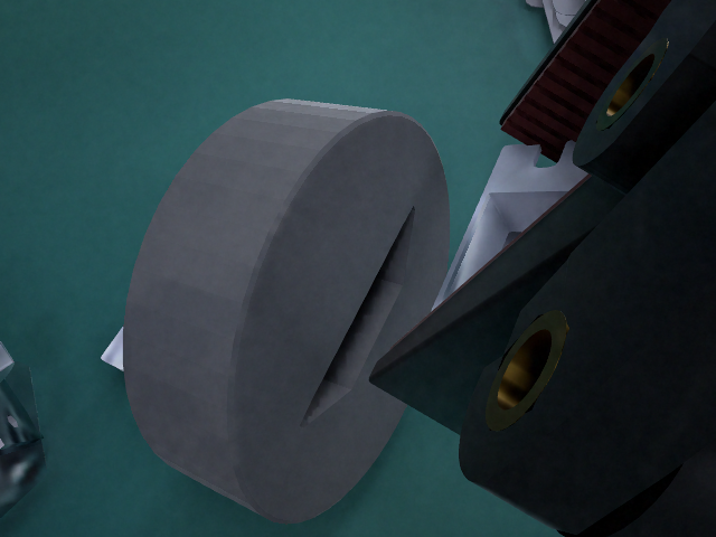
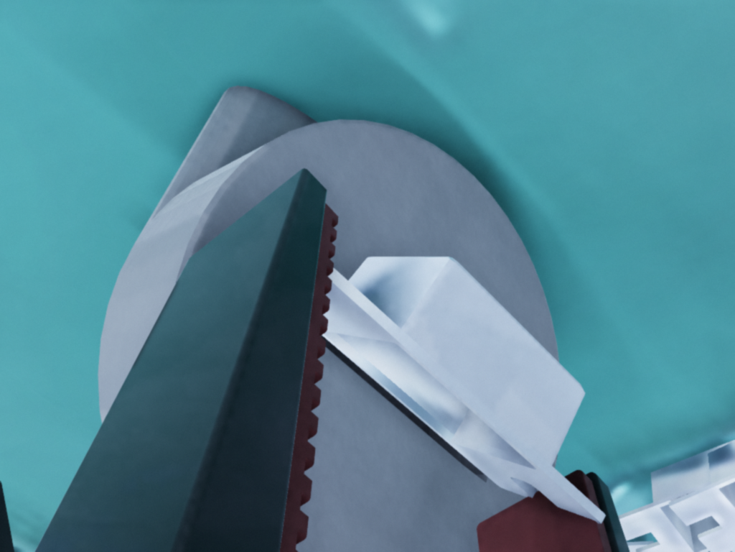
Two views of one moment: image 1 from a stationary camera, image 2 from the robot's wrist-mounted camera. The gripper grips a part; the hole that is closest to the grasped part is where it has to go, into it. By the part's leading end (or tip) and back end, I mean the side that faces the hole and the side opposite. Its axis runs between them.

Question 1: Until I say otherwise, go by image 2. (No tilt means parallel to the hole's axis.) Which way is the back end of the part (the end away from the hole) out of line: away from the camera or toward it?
Toward it
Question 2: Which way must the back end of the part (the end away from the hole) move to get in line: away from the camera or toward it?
Away from the camera
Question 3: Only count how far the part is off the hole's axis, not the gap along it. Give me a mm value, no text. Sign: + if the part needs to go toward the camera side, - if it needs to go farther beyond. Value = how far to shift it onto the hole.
-18.9
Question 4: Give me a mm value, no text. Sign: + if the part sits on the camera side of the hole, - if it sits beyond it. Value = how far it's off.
18.9
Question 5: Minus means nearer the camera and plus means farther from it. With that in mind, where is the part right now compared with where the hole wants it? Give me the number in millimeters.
-18.9 mm
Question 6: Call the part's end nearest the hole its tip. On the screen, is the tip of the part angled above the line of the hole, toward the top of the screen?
Yes
